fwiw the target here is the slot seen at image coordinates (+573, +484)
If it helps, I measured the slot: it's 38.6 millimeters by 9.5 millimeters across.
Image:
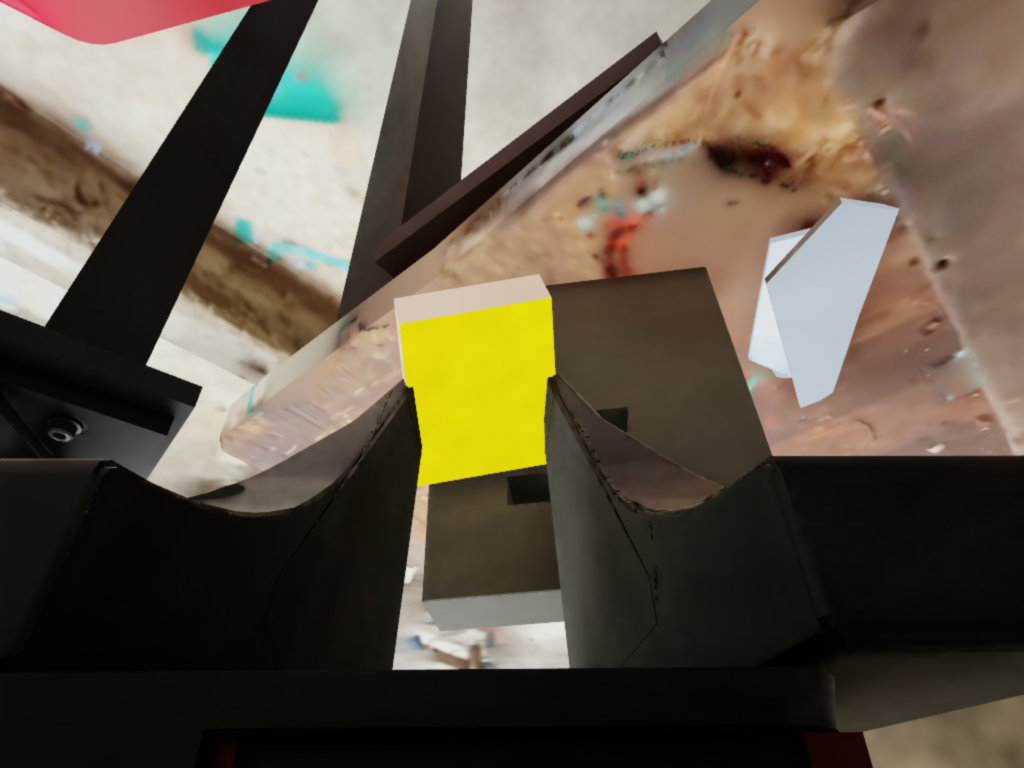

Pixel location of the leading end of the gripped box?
(486, 460)
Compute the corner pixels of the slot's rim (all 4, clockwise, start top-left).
(506, 476), (638, 464), (644, 492), (507, 505)
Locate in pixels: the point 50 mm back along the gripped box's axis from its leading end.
(491, 303)
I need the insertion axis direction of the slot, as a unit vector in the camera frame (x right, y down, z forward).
[0.13, 0.64, 0.76]
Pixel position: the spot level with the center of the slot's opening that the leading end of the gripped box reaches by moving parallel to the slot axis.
(498, 501)
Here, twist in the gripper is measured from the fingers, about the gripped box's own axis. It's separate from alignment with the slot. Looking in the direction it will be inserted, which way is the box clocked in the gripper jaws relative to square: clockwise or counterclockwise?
Counterclockwise
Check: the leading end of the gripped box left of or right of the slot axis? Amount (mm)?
Left, 22 mm
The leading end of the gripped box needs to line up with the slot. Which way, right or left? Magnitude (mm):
Right, 22 mm
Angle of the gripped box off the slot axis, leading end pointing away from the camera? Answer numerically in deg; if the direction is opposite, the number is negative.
-6.2
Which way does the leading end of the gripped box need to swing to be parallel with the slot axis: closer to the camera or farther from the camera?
Farther
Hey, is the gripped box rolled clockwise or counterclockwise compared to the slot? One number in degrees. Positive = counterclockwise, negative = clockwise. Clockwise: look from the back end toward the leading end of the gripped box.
+13.3
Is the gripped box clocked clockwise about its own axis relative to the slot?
No
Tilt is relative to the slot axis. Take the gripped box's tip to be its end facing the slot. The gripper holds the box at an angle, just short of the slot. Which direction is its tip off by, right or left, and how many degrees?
Left, 11.0 degrees
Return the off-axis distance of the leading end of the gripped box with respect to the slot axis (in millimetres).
22 mm
